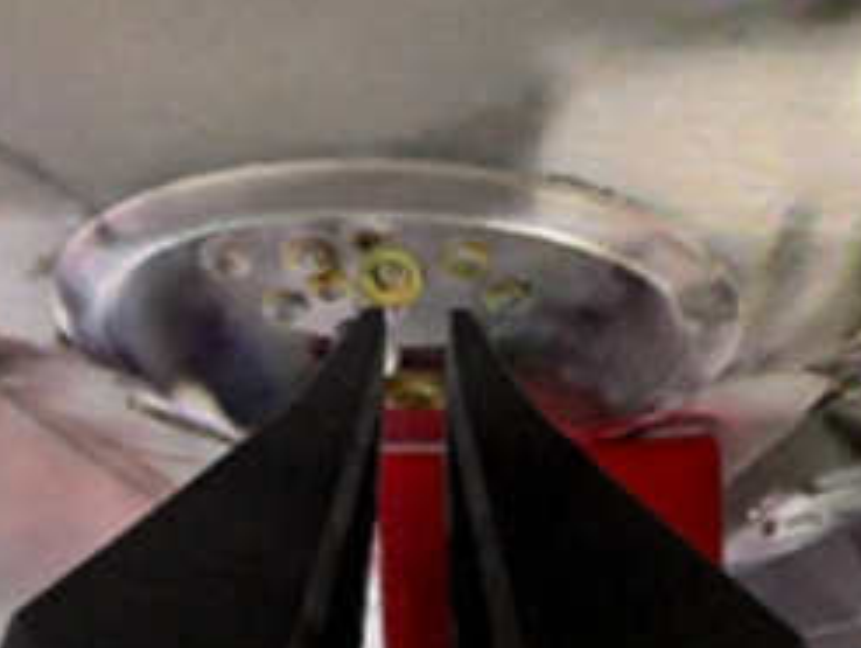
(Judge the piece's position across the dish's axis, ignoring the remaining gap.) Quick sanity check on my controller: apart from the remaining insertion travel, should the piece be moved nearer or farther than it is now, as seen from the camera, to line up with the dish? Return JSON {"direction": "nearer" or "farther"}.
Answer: {"direction": "farther"}
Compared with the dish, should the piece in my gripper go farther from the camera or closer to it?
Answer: It should go farther from the camera.
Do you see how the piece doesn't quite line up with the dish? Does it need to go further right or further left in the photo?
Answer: It needs to go further left.
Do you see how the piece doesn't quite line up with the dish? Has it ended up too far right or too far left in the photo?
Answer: It's ended up too far right.
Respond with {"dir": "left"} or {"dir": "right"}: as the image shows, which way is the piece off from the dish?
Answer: {"dir": "right"}
